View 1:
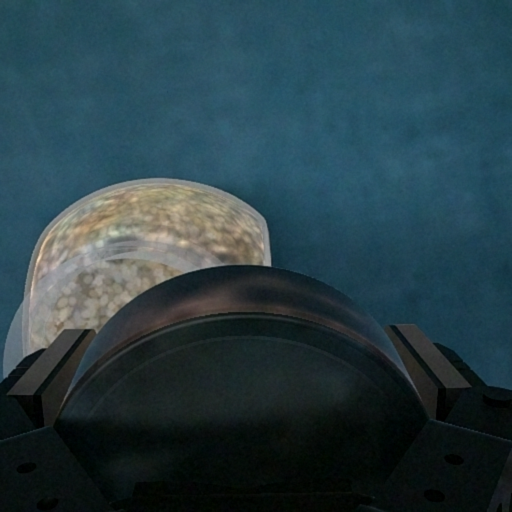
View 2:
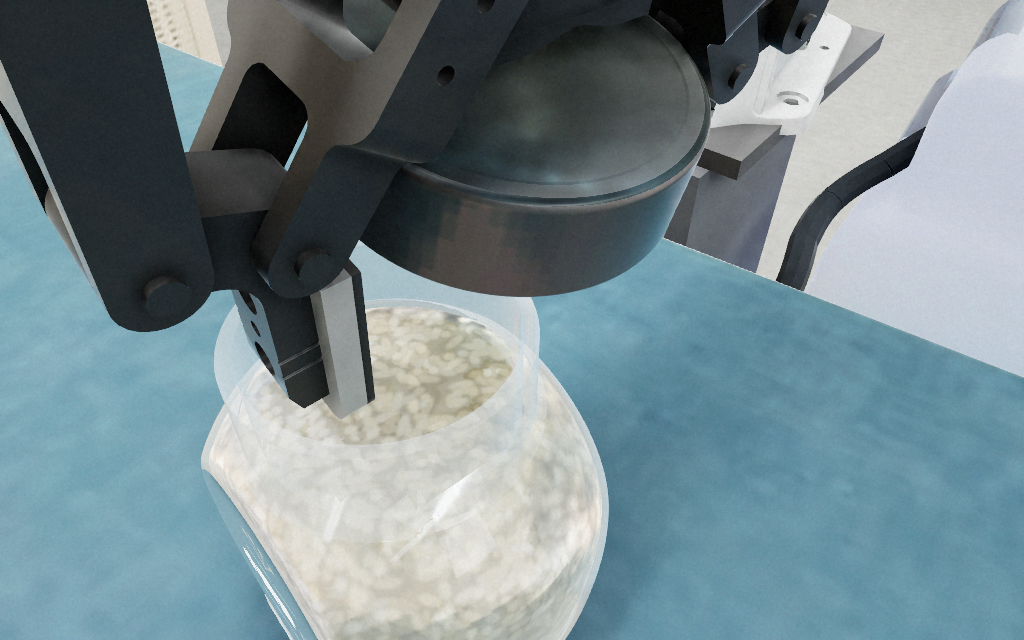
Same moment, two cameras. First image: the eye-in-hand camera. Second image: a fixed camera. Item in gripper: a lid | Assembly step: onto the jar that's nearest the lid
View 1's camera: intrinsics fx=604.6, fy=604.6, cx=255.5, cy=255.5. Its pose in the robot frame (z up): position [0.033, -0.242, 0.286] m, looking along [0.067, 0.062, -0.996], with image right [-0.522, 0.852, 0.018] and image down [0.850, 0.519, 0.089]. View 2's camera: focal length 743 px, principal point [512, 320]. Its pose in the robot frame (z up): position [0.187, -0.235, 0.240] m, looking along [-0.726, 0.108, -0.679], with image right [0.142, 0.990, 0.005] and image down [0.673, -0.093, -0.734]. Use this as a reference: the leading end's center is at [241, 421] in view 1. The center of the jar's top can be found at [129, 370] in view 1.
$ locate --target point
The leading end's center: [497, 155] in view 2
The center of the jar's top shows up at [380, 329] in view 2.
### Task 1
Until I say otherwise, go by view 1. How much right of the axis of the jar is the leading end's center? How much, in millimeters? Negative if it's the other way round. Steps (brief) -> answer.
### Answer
Leading end at [241, 421], jar at [129, 370]
Gap along the axis ≈ 28.2 mm
Pushed straight on, it lands at [242, 379]
Its miss has a component of 109.2 px right
Scale that way ≈ 4.15 px/mm
Offset = 109.2 / 4.15 = 26.3 mm
So: 26.3
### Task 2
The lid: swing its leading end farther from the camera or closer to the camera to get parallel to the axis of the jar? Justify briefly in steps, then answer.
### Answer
Leading end at [241, 421]
10 mm back along its center line: [242, 453]
If it were straight, that would be at [241, 441]
The difference has a component of 12.0 px farther from the camera
At about 5.43 px/mm, that's 12.0 / 5.43 = 2.2 mm
Its tail end leans asin(2.2 / 10) = 13° that way, so its leading end points closer to the camera
So: farther
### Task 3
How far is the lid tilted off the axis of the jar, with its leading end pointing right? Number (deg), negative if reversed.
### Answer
-6
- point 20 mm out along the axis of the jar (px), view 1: [111, 397]
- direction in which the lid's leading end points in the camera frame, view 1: [-0.04, -0.33, 0.94]
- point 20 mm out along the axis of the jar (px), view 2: [366, 244]
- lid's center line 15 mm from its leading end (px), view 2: [511, 85]
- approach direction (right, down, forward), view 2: [-0.01, 0.73, 0.68]
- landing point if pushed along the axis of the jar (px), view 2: [498, 277]
